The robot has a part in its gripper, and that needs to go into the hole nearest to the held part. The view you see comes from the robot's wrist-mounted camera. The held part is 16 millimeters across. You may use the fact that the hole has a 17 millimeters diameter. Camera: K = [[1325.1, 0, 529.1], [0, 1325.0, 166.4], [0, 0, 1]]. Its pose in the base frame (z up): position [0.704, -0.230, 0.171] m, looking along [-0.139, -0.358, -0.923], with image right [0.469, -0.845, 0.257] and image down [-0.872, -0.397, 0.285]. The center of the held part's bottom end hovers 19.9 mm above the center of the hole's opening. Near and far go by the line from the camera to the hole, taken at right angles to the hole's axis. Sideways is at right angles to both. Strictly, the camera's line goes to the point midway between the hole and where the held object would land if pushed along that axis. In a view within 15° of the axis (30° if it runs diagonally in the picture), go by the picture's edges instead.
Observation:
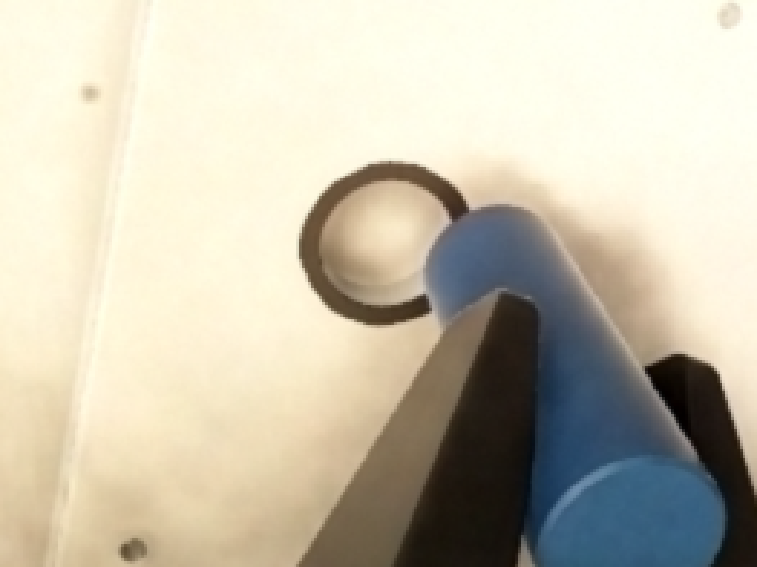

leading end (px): [493, 268]
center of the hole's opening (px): [388, 245]
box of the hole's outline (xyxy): [320, 181, 455, 309]
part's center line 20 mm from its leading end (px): [539, 358]
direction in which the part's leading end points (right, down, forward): [-0.25, -0.38, 0.89]
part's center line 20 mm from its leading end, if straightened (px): [540, 340]
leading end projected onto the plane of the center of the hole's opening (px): [456, 212]
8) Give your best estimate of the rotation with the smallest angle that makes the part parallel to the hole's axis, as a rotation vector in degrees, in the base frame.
[-3, 5, 0]
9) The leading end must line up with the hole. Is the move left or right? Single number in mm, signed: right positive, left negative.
-10
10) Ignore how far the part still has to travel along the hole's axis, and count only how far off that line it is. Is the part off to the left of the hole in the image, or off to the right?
It's off to the right.
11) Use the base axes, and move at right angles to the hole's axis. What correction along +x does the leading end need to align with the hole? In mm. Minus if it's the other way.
-7
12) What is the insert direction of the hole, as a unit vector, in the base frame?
[0.00, 0.00, -1.00]
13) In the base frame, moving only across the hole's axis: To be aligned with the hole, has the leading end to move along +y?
yes
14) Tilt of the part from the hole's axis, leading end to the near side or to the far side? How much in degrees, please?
5.2 degrees to the near side
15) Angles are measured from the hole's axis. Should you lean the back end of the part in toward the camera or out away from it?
toward
